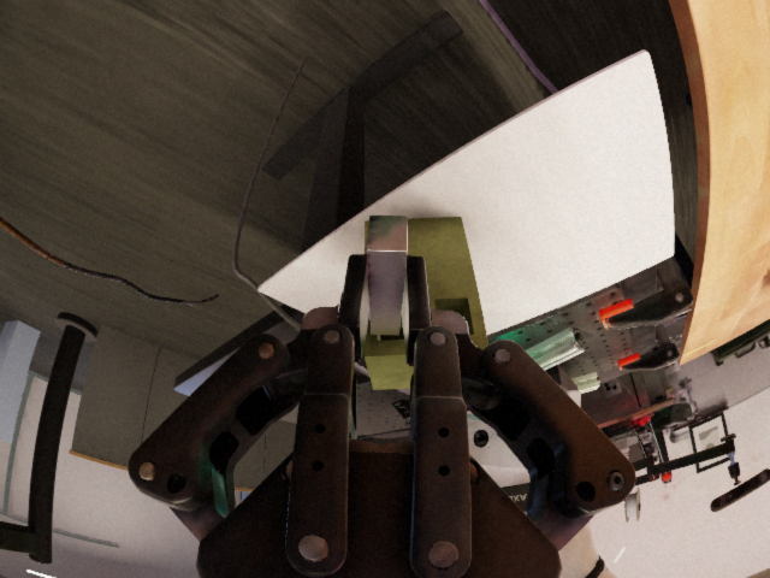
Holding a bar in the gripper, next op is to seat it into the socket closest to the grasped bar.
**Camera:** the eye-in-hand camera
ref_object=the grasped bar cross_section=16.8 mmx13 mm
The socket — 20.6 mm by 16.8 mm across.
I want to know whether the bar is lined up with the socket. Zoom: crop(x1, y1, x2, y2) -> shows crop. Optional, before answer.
crop(290, 220, 470, 400)
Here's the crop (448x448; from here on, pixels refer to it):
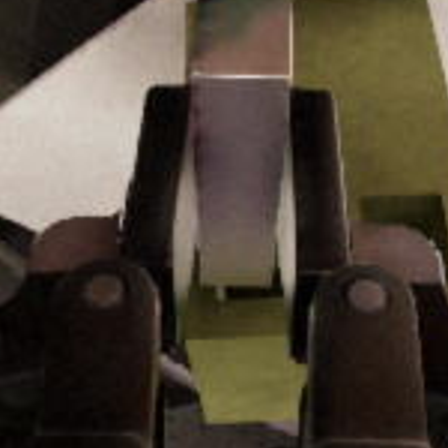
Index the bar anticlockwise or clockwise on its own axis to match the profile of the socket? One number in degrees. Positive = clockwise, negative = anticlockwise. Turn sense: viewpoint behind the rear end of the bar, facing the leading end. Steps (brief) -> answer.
Across its leading end, its midline runs from (203, 246) to (271, 248)
Matched to the socket, that would run from (202, 248) to (271, 246)
So it's rolled about 4° clockwise
Final answer: -4
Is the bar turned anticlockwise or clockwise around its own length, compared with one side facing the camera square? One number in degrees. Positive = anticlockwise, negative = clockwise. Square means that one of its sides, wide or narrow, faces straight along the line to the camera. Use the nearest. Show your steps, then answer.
Across its leading end, its midline runs from (203, 246) to (271, 248)
Square to the camera, that would run from (202, 247) to (271, 248)
So it's rolled about 1° clockwise
Final answer: -1
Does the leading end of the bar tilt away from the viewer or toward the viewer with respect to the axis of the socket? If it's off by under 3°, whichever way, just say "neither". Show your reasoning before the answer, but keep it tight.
If it were straight, the bar would be seen about 28° from end-on
It's seen about 29° from end-on
Its rear end leans 29 - 28 = 1° away from the viewer, so its leading end points toward the viewer
Final answer: neither
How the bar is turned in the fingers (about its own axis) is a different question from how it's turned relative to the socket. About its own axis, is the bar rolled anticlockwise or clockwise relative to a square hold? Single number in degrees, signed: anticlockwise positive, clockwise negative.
-1
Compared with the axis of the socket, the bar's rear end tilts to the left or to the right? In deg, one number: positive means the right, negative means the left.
+3
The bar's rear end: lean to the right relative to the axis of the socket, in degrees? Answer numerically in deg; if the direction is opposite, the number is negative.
+3
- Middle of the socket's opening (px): (259, 249)
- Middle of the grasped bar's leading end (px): (237, 247)
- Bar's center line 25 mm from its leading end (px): (238, 172)
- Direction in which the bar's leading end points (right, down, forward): [-0.01, 0.56, 0.83]
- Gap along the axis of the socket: 3.5 mm
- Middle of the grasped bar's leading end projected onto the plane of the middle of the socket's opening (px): (238, 256)
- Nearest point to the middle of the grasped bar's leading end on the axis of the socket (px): (259, 240)
